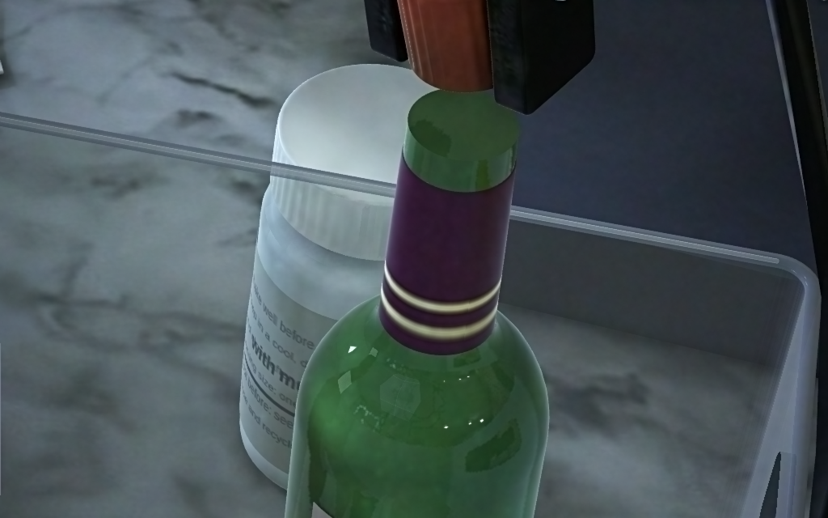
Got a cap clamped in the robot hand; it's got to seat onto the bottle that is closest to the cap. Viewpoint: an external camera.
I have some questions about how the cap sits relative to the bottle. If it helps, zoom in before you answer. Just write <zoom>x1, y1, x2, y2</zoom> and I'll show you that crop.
<zoom>320, 0, 580, 260</zoom>
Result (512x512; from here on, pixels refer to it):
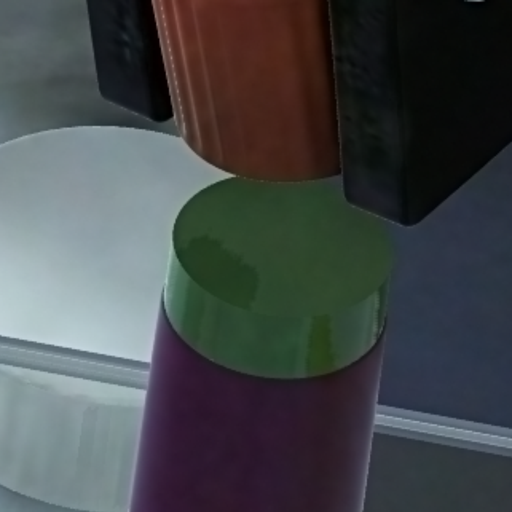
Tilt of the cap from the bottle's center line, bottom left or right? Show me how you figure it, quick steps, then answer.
Bottom at (305,94)
10 mm back along its center line: (290,10)
If it were straight, that would be at (317,7)
The difference has a component of 26.1 px left
At about 11.26 px/mm, that's 26.1 / 11.26 = 2.3 mm
Its upper end leans asin(2.3 / 10) = 13° that way, so its bottom points right
Answer: Right
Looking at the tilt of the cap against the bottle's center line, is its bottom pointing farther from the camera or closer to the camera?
Farther
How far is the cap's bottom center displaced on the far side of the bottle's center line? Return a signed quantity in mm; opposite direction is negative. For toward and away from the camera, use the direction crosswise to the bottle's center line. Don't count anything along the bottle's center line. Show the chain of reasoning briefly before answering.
Bottom at (305,94), bottle at (283,243)
Gap along the axis ≈ 19.5 mm
Pushed straight on, it lands at (281,258)
Its miss has a component of 14.6 px closer to the camera
Scale that way ≈ 7.03 px/mm
Offset = 14.6 / 7.03 = 2.1 mm
Answer: -2.1
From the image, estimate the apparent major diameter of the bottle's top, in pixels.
222 px
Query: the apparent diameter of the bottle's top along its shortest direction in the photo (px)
143 px
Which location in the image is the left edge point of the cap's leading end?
(174,99)
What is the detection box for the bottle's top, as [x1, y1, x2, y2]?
[172, 171, 393, 317]
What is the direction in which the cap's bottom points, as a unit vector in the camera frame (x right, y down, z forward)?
[0.14, 0.70, 0.70]
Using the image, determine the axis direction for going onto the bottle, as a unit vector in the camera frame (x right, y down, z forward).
[-0.10, 0.73, 0.68]
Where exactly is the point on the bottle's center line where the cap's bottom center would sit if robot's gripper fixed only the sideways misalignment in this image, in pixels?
(306,80)
